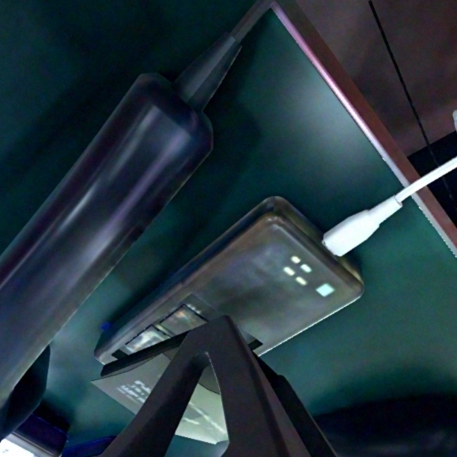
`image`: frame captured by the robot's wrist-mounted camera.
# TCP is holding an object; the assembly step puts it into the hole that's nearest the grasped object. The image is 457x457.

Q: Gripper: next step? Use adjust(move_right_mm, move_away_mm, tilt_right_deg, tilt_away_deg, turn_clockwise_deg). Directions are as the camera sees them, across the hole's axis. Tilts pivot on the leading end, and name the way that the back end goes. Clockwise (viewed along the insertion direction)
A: adjust(-3.9, 19.7, 0, -2, -11)
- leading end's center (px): (189, 369)
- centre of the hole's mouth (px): (183, 349)
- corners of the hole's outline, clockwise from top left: (109, 354), (191, 292), (264, 344), (177, 395)
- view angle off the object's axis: 56°
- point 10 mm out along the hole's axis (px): (178, 369)
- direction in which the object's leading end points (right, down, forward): [0.13, -0.70, 0.70]
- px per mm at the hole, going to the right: 2.5
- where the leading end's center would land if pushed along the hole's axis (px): (201, 320)
